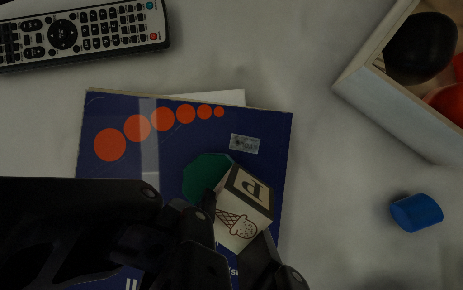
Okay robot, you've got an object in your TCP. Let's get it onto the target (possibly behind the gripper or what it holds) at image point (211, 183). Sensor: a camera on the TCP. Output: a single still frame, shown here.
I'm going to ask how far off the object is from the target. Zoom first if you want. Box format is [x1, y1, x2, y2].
[130, 60, 360, 290]
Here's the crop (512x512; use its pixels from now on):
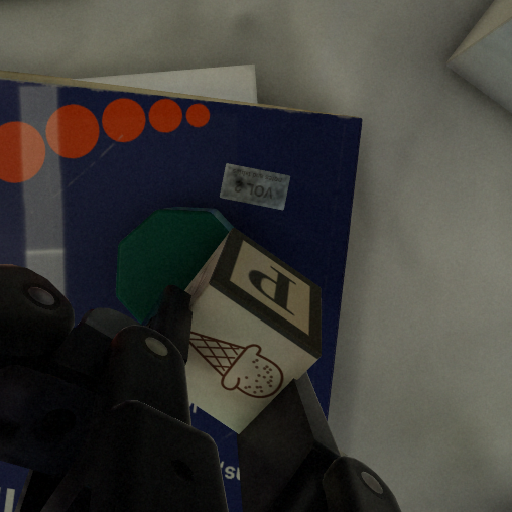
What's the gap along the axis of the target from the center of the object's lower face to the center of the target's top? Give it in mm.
Unclear when looking along the axis: probably 1 to 16 mm. A look from the side would settle it.
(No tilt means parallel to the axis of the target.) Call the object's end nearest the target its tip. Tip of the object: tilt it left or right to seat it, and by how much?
Left by 8°
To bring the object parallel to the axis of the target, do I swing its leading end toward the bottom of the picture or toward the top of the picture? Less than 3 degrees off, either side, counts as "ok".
Down
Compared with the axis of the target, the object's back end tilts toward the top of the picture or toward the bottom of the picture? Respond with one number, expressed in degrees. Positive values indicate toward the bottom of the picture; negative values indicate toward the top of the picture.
21
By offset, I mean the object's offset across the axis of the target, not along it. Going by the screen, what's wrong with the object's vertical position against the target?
It's low
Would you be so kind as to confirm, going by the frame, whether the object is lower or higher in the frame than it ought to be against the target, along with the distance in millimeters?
Lower, 4.8 mm
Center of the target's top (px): (180, 274)
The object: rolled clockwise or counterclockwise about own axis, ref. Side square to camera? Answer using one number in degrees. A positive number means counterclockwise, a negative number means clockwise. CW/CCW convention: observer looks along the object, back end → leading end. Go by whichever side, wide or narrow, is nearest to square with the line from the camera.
-22
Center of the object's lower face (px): (245, 295)
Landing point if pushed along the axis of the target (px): (245, 290)
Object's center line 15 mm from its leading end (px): (236, 327)
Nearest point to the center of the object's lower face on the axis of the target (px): (176, 278)
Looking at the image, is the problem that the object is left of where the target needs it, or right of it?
It's right of it.
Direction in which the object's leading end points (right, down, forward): [0.18, -0.33, 0.93]
